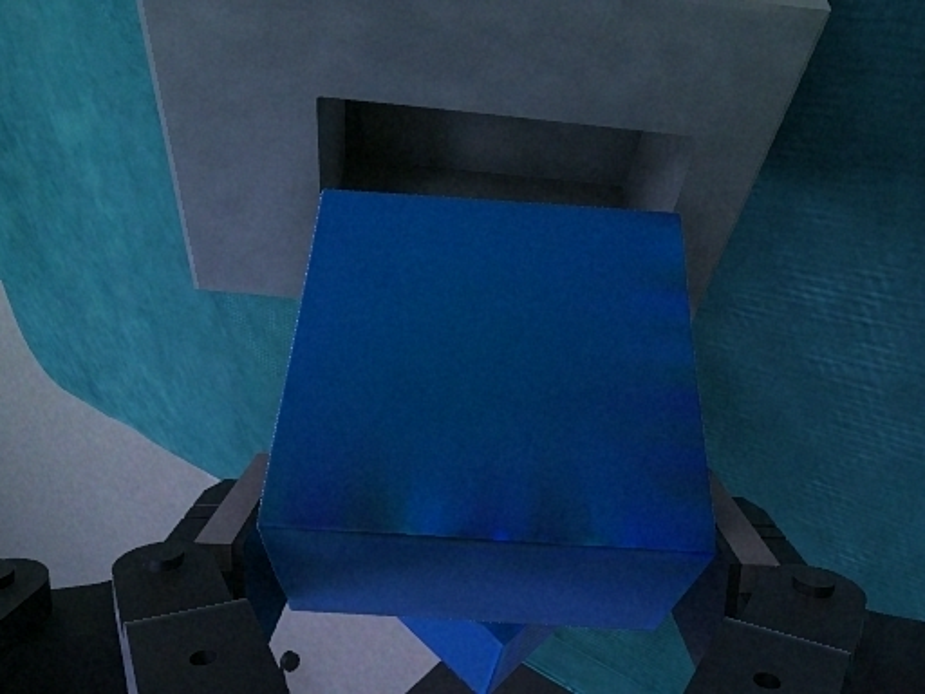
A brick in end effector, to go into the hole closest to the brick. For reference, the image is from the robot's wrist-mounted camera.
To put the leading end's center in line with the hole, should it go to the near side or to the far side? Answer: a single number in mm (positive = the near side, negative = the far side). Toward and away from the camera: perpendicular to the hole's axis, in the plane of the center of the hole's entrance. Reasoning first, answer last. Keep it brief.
Leading end at [494, 267], hole at [495, 208]
Gap along the axis ≈ 10.0 mm
Pushed straight in, it lands at [495, 231]
Its miss has a component of 23.2 px to the far side
Scale that way ≈ 3.81 px/mm
Offset = 23.2 / 3.81 = 6.1 mm
Answer: 6.1
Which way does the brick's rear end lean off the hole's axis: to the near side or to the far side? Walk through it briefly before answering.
If it were straight, the brick would be seen about 45° from end-on
It's seen about 51° from end-on
Its rear end leans 51 - 45 = 6° to the far side, so its leading end points to the near side
Answer: far side
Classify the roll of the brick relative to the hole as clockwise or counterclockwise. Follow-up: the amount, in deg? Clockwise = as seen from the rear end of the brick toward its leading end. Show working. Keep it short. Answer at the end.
Across its leading end, its midline runs from [330, 256] to [657, 278]
Matched to the hole, that would run from [329, 252] to [655, 282]
So it's rolled about 2° counterclockwise
Answer: 2° counterclockwise
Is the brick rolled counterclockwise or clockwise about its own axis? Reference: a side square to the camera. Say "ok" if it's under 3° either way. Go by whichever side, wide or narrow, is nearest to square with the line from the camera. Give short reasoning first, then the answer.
Across its leading end, its midline runs from [330, 256] to [657, 278]
Square to the camera, that would run from [331, 263] to [659, 271]
So it's rolled about 4° clockwise
Answer: clockwise
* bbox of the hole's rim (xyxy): [316, 95, 700, 300]
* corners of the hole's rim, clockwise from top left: [316, 95], [700, 136], [640, 300], [322, 269]
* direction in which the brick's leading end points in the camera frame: [0.04, -0.83, 0.55]
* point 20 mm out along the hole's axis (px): [493, 282]
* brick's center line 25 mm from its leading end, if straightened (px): [491, 368]
